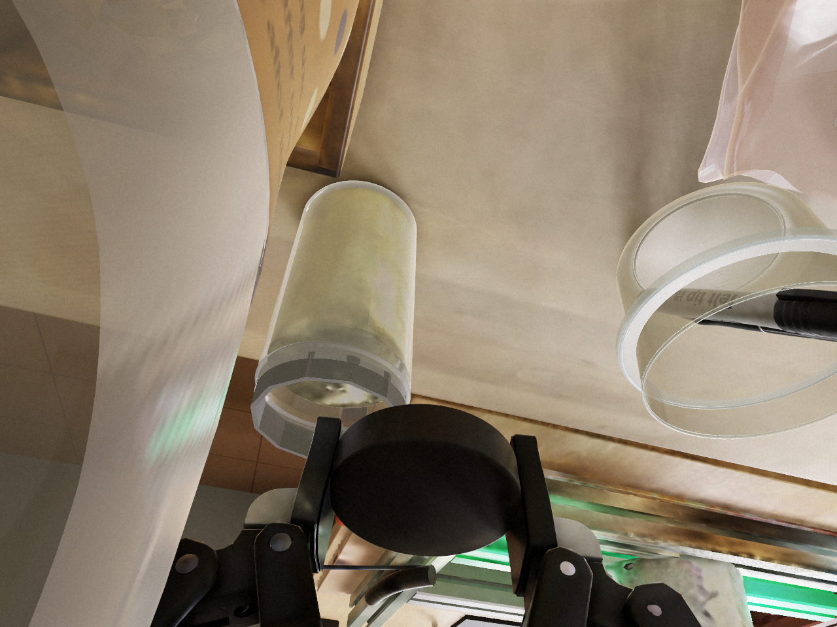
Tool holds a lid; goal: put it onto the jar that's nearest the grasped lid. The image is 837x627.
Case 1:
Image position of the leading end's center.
[425, 466]

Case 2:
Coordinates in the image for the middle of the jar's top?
[327, 424]

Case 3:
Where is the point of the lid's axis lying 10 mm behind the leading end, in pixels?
[424, 495]

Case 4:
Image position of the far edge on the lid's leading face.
[415, 520]

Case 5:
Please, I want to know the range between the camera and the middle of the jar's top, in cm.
16.9 cm

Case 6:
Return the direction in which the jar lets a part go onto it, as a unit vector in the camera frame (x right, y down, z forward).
[0.04, -0.71, 0.70]

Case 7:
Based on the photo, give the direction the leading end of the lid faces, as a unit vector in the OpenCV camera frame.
[0.04, -0.57, 0.82]

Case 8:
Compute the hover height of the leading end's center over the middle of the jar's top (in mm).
11.1 mm

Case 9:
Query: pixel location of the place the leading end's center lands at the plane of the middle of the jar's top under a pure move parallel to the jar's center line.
[426, 433]

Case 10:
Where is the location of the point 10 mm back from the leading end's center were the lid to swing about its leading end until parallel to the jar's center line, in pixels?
[424, 499]

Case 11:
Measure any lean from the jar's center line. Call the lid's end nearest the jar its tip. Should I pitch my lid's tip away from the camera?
No.

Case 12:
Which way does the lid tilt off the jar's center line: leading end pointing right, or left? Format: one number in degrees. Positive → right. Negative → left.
1

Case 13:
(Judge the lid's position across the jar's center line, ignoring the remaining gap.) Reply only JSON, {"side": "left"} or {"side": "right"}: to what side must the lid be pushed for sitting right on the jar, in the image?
{"side": "left"}

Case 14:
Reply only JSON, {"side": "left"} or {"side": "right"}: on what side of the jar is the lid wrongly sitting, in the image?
{"side": "right"}
